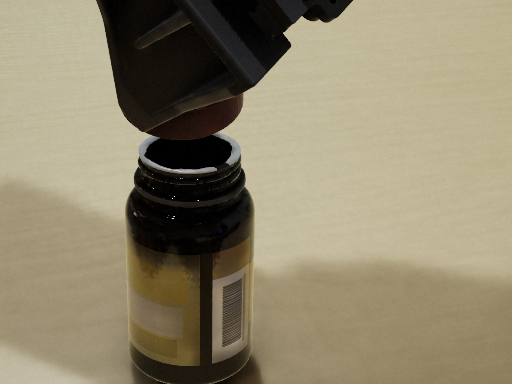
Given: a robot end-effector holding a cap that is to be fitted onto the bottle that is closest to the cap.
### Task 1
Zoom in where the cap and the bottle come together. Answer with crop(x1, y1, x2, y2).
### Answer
crop(20, 0, 280, 260)
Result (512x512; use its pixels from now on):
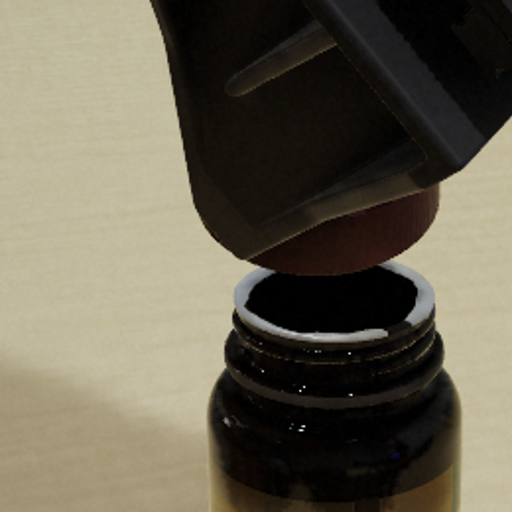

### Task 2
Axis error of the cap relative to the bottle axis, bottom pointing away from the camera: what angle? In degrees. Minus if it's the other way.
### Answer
17

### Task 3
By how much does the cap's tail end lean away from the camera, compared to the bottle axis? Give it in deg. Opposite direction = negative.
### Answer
-17

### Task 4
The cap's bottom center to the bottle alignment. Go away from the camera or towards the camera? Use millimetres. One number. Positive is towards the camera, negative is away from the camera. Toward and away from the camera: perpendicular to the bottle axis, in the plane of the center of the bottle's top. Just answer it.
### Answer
-19

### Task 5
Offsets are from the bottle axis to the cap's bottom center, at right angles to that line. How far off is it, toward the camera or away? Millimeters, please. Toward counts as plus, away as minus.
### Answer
+19 mm

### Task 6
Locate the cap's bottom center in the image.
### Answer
(318, 194)

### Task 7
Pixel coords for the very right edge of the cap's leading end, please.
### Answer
(440, 193)

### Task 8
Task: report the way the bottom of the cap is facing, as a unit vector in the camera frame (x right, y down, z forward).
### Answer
[-0.03, 0.71, 0.70]

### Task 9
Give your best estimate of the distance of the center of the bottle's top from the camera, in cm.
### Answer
42.6 cm

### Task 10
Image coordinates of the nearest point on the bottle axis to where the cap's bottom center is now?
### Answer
(333, 151)

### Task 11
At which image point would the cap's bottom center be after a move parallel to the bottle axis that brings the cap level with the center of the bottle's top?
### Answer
(319, 340)
